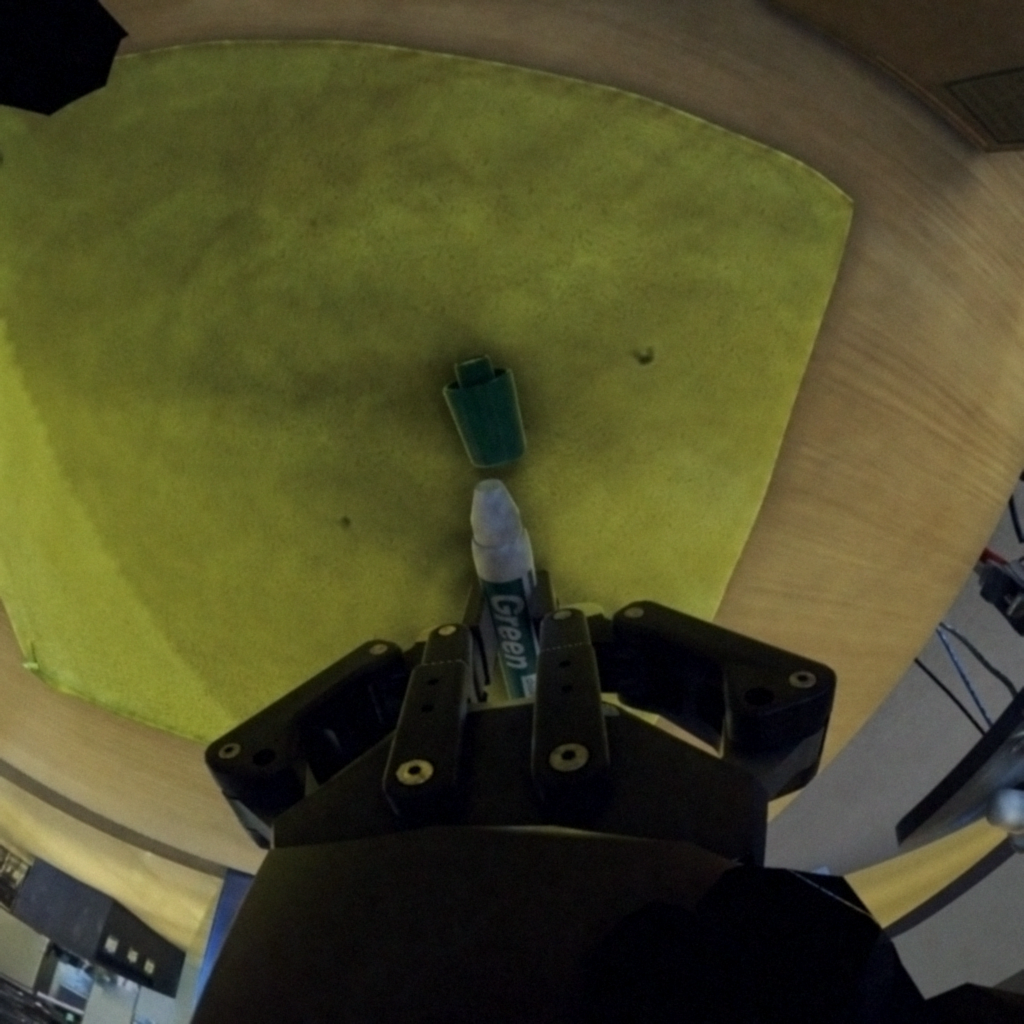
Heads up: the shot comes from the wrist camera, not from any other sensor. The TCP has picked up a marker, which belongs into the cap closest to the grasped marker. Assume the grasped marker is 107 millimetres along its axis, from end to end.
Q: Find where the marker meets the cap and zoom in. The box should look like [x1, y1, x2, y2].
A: [380, 420, 600, 640]
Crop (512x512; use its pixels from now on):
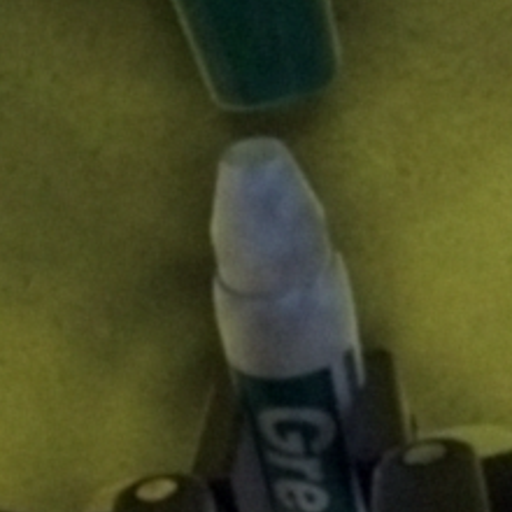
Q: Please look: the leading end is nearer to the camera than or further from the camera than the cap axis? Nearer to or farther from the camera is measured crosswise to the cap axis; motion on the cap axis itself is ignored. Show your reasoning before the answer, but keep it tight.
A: Leading end at (252, 151), cap at (277, 81)
Gap along the axis ≈ 7.2 mm
Pushed straight in, it lands at (236, 98)
Its miss has a component of 4.4 px nearer to the camera
Scale that way ≈ 2.88 px/mm
Offset = 4.4 / 2.88 = 1.5 mm
=> Nearer
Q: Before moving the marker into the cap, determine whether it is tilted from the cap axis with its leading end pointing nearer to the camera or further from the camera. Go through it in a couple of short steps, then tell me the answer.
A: Leading end at (252, 151)
50 mm back along its center line: (316, 461)
If it were straight, that would be at (350, 459)
The difference has a component of 6.9 px further from the camera
At about 4.33 px/mm, that's 6.9 / 4.33 = 1.6 mm
Its rear end leans asin(1.6 / 50) = 2° that way, so its leading end points nearer to the camera
=> Nearer
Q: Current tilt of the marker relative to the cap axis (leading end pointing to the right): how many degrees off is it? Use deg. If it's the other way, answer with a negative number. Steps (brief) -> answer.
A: Leading end at (252, 151)
50 mm back along its center line: (316, 461)
If it were straight, that would be at (350, 459)
The difference has a component of 32.7 px to the left
At about 6.95 px/mm, that's 32.7 / 6.95 = 4.7 mm
Its rear end leans asin(4.7 / 50) = 5° that way, so its leading end points to the right
=> 5
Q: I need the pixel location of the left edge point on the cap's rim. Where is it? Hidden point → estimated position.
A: (219, 99)
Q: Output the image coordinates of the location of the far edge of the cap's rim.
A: (270, 63)
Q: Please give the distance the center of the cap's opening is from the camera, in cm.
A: 14.1 cm
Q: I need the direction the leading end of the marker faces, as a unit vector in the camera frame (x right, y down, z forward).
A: [-0.16, -0.86, -0.48]
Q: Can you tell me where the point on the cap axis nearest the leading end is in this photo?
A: (293, 134)
